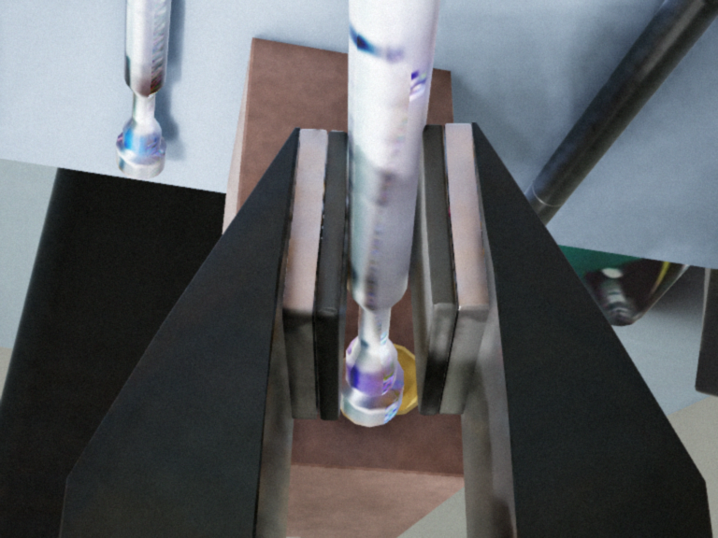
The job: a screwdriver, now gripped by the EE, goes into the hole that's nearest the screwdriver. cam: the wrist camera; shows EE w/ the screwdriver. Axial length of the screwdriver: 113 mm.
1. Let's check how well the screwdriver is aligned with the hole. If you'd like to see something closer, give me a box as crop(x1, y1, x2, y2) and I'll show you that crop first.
crop(200, 178, 560, 538)
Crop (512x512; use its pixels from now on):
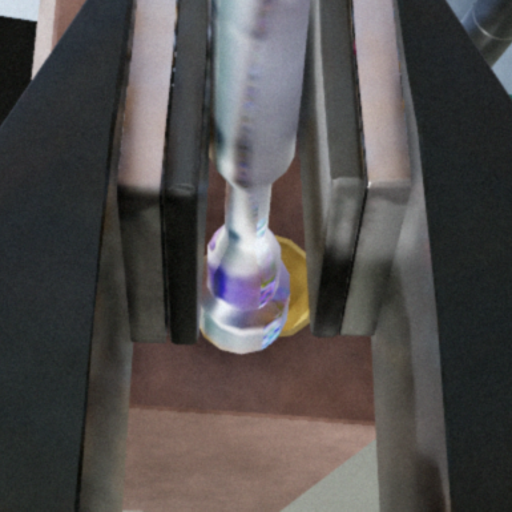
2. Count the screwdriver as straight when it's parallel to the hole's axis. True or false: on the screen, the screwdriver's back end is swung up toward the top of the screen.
True
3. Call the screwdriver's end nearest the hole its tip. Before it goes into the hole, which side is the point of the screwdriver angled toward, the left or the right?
It's angled toward the right.
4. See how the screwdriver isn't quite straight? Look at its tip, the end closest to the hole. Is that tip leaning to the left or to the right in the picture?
Right
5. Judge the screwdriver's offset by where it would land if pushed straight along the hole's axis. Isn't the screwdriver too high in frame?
No
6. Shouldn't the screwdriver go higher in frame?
Yes
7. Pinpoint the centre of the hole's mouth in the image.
(267, 283)
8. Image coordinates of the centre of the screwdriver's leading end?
(240, 310)
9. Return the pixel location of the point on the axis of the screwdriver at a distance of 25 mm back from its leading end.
(246, 199)
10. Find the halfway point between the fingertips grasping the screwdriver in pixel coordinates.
(257, 44)
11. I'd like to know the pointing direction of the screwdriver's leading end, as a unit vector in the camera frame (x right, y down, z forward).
[-0.01, 0.55, 0.83]
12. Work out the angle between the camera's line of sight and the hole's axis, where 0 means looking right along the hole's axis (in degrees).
26
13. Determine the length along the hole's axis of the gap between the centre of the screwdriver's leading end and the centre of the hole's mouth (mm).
14.1
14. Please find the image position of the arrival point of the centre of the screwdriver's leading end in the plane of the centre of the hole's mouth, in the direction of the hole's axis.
(213, 349)
